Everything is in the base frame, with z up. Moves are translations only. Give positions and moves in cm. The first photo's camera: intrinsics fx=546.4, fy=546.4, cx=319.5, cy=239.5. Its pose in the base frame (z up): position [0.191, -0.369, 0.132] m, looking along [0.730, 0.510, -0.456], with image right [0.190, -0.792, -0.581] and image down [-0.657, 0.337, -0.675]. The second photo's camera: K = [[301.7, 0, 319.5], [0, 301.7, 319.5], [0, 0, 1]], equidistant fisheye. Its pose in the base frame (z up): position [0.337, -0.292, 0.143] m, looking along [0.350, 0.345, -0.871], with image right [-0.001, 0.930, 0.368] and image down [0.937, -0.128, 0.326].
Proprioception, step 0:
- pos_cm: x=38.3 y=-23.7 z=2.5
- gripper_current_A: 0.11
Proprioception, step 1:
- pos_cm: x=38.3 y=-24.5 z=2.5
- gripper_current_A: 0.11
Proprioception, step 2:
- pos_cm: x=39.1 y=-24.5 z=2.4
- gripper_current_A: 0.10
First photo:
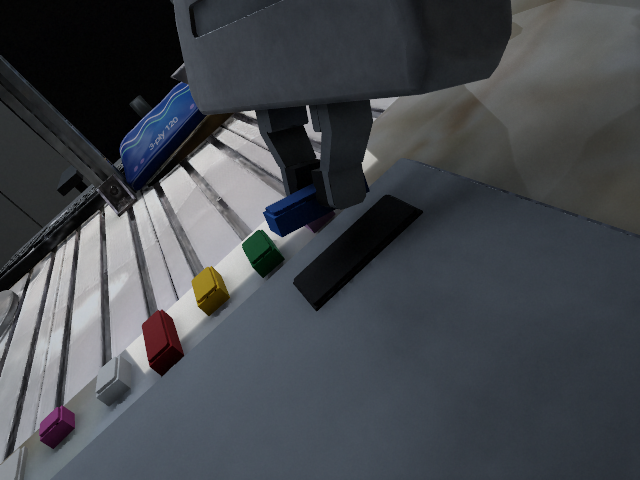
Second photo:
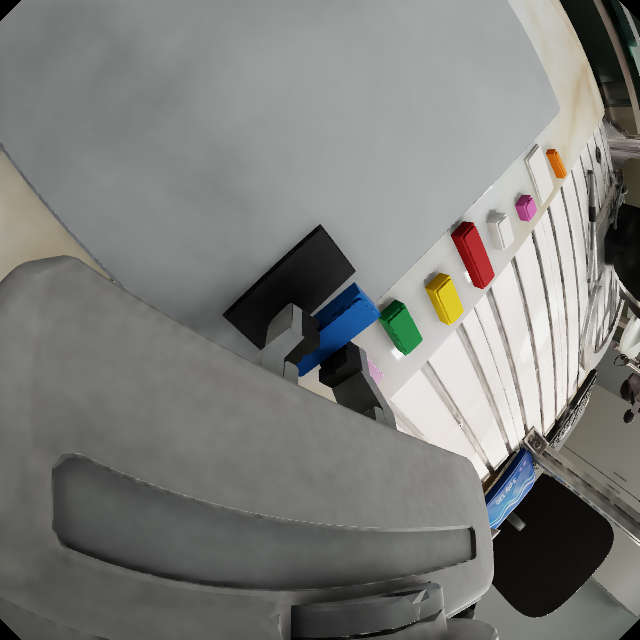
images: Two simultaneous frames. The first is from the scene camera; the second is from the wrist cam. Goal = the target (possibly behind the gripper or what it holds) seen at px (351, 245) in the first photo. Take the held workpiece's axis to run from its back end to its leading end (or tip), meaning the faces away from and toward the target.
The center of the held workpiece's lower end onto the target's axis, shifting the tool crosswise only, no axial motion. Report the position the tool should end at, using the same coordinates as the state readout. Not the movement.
x=37.8 y=-25.4 z=2.4

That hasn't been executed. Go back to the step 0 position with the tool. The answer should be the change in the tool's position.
x=-0.8 y=0.8 z=0.1
